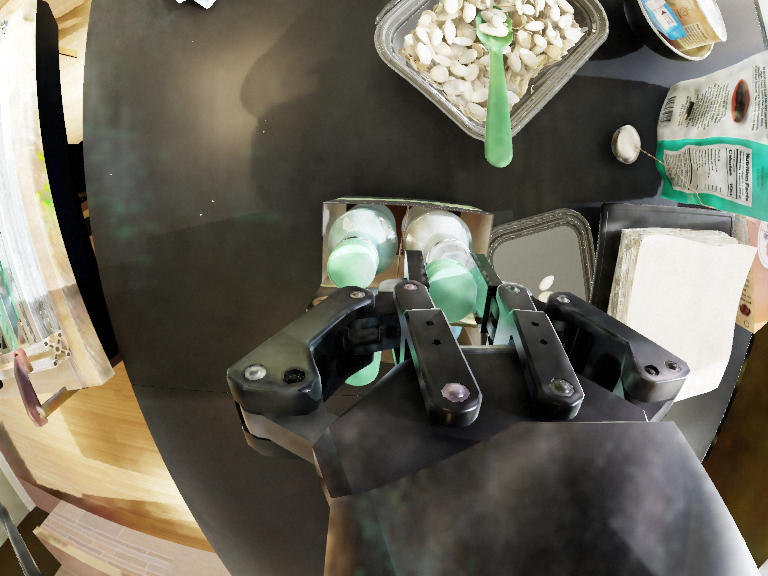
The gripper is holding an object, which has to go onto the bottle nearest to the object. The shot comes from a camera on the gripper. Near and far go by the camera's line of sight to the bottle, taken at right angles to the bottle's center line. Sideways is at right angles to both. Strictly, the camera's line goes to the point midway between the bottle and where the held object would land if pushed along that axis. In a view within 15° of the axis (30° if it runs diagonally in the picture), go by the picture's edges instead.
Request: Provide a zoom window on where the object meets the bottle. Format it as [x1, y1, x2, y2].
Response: [390, 210, 520, 340]
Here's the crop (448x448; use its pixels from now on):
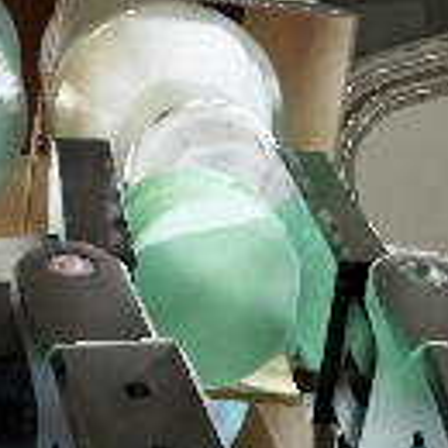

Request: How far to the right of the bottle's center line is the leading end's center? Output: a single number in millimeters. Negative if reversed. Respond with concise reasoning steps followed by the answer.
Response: Leading end at (184, 255), bottle at (222, 207)
Gap along the axis ≈ 16.2 mm
Pushed straight on, it lands at (170, 223)
Its miss has a component of 54.0 px to the left
Scale that way ≈ 6.7 px/mm
Offset = 54.0 / 6.7 = 8.1 mm
=> -8.1

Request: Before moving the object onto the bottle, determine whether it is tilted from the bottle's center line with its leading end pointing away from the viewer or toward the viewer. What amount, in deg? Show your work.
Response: Leading end at (184, 255)
10 mm back along its center line: (196, 276)
If it were straight, that would be at (194, 278)
The difference has a component of 0.8 px toward the viewer
At about 7.31 px/mm, that's 0.8 / 7.31 = 0.1 mm
Its rear end leans asin(0.1 / 10) = 1° that way, so its leading end points away from the viewer
=> Away, 1°

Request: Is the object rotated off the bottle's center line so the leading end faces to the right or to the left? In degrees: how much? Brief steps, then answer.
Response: Leading end at (184, 255)
10 mm back along its center line: (196, 276)
If it were straight, that would be at (194, 278)
The difference has a component of 2.5 px to the right
At about 7.74 px/mm, that's 2.5 / 7.74 = 0.3 mm
Its rear end leans asin(0.3 / 10) = 2° that way, so its leading end points to the left
=> Left, 2°

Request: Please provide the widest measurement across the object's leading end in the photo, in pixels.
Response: 181 px

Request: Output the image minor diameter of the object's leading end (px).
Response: 172 px

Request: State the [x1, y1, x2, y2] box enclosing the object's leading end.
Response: [94, 166, 272, 341]

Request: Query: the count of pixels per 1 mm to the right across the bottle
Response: 6.7

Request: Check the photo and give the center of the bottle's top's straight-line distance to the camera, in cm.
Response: 18.7 cm

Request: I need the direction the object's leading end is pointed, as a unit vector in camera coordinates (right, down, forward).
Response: [0.00, -0.28, 0.96]
